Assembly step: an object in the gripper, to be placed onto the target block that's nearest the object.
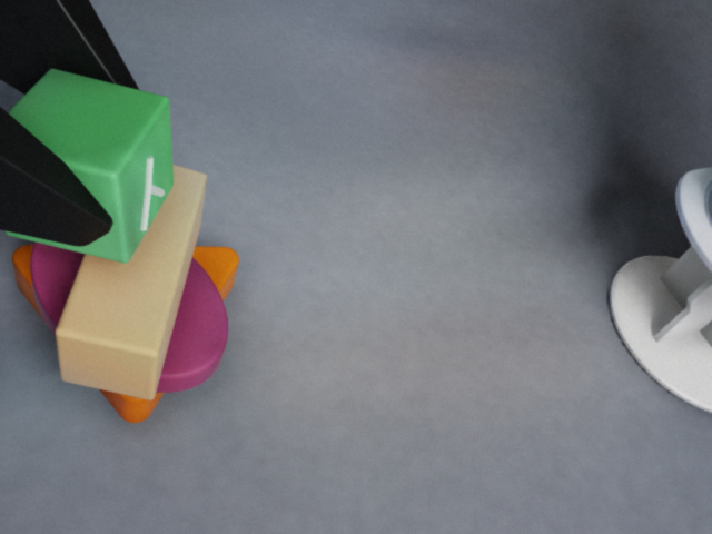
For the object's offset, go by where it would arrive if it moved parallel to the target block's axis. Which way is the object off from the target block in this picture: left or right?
left

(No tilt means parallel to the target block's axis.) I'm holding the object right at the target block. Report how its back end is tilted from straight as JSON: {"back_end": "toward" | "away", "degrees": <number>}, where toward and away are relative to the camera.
{"back_end": "away", "degrees": 5}

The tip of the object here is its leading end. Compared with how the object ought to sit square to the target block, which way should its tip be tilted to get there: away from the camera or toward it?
Away from the camera

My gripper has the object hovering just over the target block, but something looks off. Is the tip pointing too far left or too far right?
Too far right.

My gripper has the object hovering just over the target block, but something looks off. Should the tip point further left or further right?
Further left.

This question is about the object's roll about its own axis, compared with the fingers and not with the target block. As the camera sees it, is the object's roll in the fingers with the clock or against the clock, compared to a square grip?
with the clock

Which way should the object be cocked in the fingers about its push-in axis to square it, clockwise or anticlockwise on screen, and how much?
anticlockwise, 7°

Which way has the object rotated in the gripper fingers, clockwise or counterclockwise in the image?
Clockwise

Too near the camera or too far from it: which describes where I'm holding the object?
Too far from it.

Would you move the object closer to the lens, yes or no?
Yes

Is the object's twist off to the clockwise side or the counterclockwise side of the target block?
clockwise
